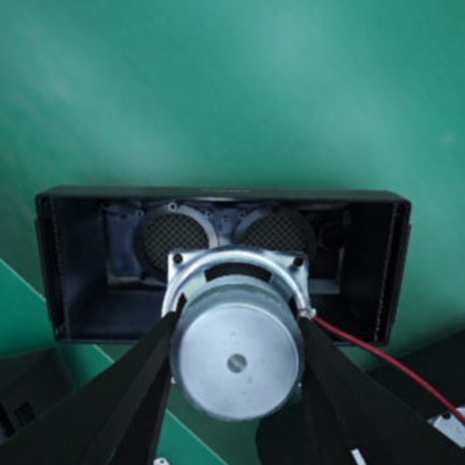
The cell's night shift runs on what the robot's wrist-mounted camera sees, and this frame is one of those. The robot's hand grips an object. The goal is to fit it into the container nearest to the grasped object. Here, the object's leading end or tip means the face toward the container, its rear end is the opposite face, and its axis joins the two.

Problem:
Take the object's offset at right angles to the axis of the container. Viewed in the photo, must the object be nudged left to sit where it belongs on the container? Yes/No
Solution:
Yes

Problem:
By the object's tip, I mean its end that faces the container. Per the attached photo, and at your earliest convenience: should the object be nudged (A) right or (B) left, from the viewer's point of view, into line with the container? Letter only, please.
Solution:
B

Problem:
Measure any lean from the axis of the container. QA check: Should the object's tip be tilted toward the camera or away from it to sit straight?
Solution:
The tip should be tilted 9° toward the camera.
